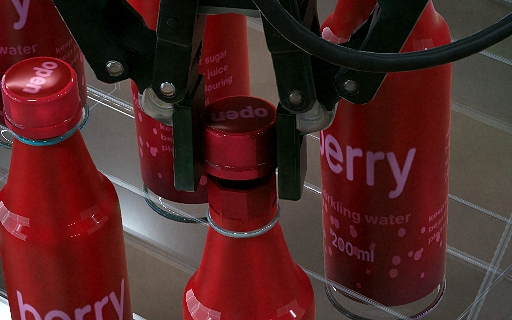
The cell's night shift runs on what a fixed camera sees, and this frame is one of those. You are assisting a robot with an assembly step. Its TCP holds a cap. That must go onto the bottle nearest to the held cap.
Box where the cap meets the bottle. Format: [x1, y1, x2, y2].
[190, 60, 320, 190]
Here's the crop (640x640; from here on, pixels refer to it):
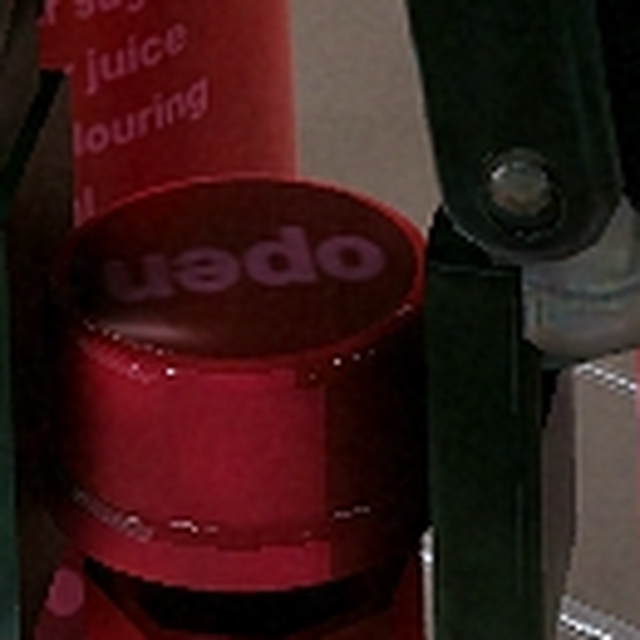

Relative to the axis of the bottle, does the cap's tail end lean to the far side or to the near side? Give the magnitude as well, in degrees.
Far side, 7 degrees

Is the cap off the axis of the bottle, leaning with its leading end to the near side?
Yes

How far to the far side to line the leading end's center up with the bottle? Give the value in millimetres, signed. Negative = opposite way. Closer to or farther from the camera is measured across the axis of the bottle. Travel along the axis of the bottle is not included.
-0.7

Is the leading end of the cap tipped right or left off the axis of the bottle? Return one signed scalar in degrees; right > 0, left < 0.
-2

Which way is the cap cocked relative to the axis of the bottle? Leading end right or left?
Left

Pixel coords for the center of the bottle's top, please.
(251, 547)

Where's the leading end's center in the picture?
(248, 479)

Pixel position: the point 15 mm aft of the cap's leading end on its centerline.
(243, 296)

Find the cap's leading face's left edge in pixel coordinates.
(40, 487)

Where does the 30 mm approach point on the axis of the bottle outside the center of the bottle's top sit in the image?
(231, 213)

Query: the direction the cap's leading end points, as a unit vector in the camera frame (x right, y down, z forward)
[0.02, 0.84, 0.53]

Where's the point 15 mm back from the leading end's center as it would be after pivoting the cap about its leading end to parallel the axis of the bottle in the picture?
(238, 312)

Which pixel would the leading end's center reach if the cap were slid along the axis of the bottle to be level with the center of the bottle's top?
(252, 541)
